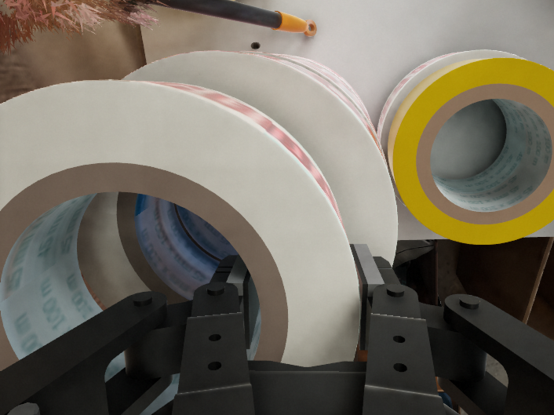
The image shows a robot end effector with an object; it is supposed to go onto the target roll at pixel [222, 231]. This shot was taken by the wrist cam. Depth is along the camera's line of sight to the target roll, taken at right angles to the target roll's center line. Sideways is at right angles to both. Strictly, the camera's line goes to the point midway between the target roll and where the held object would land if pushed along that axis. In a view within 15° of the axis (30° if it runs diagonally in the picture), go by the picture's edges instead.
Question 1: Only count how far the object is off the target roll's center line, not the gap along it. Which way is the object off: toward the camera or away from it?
Away from the camera, 16.2 mm.

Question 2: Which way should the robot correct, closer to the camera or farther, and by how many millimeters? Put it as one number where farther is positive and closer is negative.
-16.2 mm

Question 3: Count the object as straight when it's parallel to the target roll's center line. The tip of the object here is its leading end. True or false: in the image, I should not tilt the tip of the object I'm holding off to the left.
True

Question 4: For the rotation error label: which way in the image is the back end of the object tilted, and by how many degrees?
Right, 3°

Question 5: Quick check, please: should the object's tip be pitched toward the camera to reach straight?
Yes

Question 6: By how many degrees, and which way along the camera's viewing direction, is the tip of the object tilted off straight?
7° away from the camera

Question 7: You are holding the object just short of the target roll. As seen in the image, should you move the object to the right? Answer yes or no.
Yes
